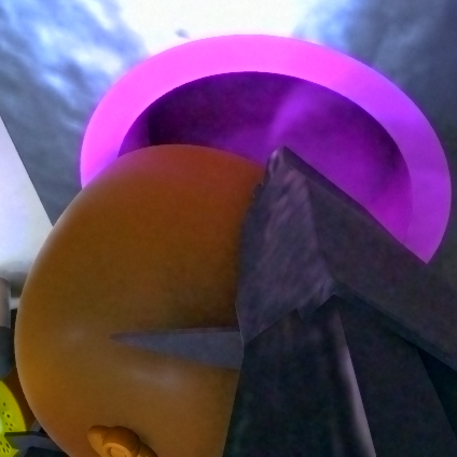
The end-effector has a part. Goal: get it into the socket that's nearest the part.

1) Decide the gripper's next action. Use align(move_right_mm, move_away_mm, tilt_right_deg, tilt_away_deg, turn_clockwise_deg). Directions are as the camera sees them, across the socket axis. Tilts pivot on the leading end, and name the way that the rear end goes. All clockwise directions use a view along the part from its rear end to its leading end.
align(6.6, -9.1, 7, 1, 0)

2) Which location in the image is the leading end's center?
[209, 259]

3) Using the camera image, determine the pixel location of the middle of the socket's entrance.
[261, 203]

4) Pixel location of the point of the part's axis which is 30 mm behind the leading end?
[131, 430]

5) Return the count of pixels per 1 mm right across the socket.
6.0

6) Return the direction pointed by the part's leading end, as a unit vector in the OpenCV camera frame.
[0.22, -0.43, 0.88]

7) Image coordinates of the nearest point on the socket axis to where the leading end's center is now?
[257, 225]

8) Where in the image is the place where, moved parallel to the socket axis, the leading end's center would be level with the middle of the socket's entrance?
[214, 235]

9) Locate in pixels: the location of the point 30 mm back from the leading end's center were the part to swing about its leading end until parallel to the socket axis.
[162, 442]
